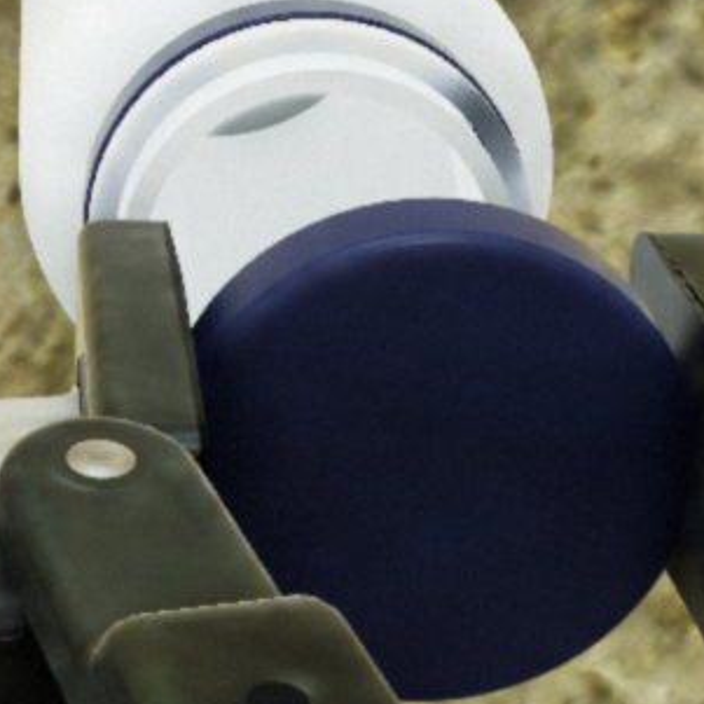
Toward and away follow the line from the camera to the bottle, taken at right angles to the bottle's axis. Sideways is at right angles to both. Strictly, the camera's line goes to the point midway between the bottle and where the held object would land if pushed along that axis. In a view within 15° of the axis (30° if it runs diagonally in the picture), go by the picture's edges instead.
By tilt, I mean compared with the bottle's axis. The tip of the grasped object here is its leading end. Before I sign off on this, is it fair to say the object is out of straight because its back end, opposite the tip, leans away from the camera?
Yes

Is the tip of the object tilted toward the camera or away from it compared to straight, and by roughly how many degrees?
Toward the camera, 4°

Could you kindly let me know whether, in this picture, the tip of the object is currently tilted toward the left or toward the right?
The tip is tilted toward the right.

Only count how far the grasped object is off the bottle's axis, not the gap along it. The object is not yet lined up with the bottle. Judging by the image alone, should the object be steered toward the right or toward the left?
Toward the left

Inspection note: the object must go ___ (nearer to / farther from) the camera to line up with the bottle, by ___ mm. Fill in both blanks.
Nearer to, 7.7 mm

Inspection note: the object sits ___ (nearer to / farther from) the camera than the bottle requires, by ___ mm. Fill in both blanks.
Farther from, 7.7 mm
